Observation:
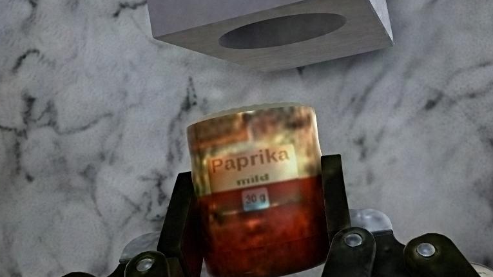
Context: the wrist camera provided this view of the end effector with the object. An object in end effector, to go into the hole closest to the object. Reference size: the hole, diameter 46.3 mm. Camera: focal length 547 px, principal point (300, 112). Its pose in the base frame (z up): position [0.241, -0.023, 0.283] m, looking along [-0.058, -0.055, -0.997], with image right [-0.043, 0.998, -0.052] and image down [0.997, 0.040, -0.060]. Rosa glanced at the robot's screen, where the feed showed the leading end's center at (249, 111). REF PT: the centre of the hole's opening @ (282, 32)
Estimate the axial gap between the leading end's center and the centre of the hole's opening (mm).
25.8 mm
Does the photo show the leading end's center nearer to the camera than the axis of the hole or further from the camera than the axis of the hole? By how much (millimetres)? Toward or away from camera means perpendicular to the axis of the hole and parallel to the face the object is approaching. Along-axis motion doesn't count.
nearer, 0.7 mm
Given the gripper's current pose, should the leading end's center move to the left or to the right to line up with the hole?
right
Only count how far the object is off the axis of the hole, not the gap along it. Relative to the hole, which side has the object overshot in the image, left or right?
Left
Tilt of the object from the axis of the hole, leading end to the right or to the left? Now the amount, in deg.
right, 1°
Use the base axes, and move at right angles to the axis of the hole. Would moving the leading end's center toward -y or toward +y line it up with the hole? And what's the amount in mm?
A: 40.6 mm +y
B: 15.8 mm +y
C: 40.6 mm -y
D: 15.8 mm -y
B
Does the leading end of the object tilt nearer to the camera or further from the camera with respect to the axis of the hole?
further
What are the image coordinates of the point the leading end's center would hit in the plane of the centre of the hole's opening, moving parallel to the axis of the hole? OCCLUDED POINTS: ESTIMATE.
(237, 39)
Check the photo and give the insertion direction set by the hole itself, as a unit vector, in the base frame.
[-0.98, -0.22, 0.00]
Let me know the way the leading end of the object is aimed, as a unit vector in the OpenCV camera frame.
[-0.17, -0.98, 0.13]
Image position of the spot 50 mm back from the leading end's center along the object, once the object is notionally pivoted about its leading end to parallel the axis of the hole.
(274, 253)
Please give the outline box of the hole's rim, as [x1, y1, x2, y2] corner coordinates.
[217, 12, 346, 49]
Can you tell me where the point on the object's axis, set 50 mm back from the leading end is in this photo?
(272, 255)
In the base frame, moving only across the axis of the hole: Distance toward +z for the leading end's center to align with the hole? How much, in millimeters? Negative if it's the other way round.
-2.2
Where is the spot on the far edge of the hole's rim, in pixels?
(282, 45)
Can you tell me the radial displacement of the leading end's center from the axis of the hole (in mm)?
16.4 mm
